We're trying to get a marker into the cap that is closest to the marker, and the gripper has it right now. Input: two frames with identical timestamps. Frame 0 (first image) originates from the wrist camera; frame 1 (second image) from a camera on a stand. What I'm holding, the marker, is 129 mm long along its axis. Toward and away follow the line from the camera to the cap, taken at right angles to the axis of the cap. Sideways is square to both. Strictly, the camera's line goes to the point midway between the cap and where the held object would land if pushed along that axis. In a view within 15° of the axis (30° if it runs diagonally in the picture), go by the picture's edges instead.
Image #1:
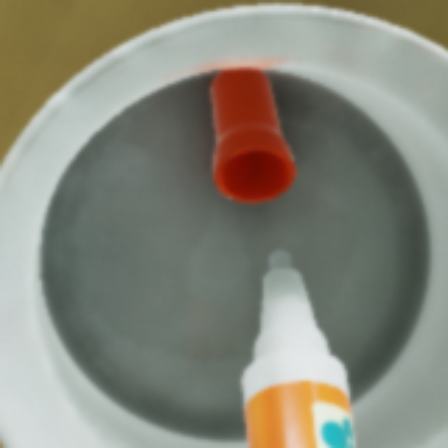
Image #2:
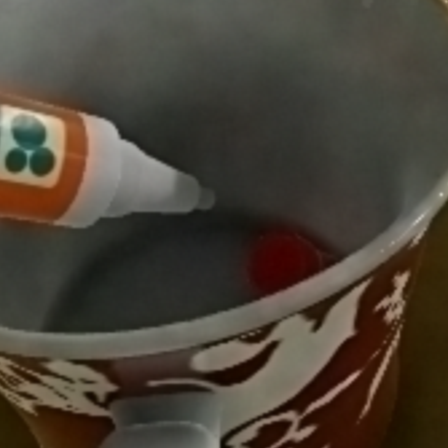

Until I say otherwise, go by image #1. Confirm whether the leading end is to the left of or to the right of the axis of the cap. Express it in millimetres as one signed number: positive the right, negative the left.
+2.1

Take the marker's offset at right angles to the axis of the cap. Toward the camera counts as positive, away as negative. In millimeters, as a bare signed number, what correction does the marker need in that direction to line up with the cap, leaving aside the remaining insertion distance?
-8.7

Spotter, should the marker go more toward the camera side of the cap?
No

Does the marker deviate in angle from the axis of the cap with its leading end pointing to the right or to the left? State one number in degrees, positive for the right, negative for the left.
+2

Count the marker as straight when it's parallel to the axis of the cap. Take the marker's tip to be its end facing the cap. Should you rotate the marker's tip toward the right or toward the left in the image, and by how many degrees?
Toward the left, 2°

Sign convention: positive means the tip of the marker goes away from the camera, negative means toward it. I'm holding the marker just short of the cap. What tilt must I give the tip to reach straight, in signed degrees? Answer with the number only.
6

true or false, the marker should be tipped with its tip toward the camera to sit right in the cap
false
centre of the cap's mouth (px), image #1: (255,174)
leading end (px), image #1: (279,254)
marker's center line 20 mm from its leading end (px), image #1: (291,351)
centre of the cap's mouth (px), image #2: (276,265)
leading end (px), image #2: (210,200)
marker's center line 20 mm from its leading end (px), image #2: (115,178)
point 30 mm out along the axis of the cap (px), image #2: (176,233)
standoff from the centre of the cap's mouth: 29.6 mm
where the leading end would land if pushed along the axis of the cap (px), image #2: (306,237)
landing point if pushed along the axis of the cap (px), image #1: (260,141)
